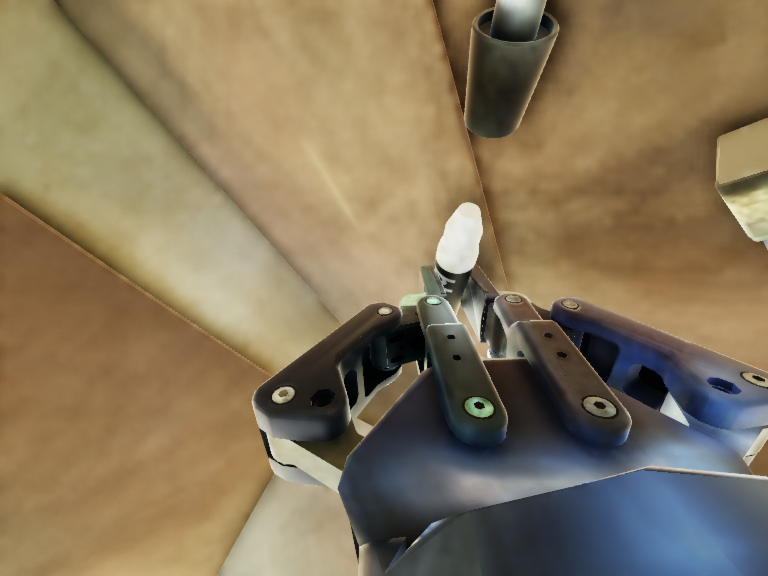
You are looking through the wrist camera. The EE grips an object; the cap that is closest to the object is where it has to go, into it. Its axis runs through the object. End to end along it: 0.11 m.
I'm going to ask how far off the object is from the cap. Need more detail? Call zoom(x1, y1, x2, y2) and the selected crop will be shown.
zoom(350, 0, 640, 290)
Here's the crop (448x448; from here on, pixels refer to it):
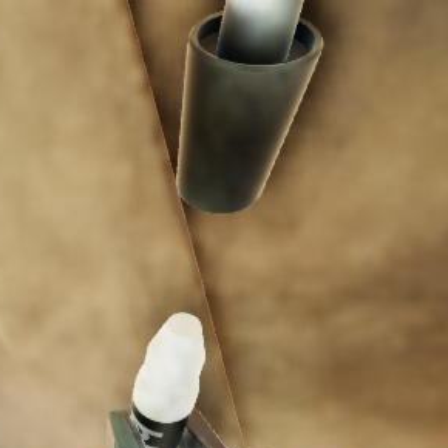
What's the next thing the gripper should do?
Move the object 2.9 mm away from the camera. Then guide it straight in.
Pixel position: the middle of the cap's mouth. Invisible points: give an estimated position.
(218, 186)
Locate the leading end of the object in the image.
(184, 325)
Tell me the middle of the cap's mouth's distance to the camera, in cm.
11.2 cm
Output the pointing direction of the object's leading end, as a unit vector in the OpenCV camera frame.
[-0.01, -0.52, -0.86]
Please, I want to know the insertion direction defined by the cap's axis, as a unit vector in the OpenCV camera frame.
[-0.04, -0.51, -0.86]
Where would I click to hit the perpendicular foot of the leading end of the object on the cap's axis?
(186, 316)
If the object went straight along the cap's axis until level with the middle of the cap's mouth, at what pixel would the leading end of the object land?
(216, 196)
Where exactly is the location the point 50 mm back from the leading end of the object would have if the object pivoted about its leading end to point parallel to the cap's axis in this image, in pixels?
(156, 436)
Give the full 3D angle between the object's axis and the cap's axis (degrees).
1.9 degrees
